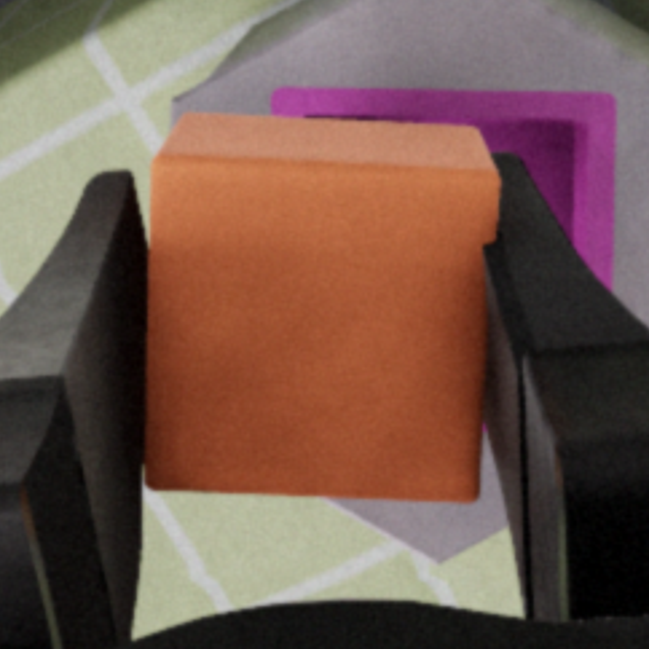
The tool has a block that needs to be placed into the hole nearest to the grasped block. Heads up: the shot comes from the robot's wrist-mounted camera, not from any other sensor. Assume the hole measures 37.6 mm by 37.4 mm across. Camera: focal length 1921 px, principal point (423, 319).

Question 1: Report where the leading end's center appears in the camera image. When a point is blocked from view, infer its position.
(325, 264)
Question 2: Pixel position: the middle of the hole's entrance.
(442, 262)
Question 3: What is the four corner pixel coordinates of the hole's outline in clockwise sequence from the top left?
(298, 114), (590, 119), (581, 405), (296, 402)
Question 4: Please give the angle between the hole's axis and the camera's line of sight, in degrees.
6
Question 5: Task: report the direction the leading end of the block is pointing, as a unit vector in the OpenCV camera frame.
[-0.04, -0.23, 0.97]
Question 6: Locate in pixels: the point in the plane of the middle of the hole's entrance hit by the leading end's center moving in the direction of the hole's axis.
(326, 249)
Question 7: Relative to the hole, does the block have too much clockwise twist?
Yes.
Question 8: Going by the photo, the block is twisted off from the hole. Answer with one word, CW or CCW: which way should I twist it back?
CCW
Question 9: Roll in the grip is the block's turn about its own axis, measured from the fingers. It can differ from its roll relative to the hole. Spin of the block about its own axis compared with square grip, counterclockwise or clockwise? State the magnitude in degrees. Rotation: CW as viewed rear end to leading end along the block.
7 degrees clockwise
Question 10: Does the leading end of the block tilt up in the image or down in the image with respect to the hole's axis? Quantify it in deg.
6 degrees up
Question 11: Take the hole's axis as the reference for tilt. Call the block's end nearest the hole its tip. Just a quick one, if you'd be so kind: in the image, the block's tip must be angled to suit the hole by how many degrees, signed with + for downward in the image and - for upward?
+6°
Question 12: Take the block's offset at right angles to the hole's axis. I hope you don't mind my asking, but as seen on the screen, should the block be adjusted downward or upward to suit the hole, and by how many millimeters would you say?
Downward, 2 mm
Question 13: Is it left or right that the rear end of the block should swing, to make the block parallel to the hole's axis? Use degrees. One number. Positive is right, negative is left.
0
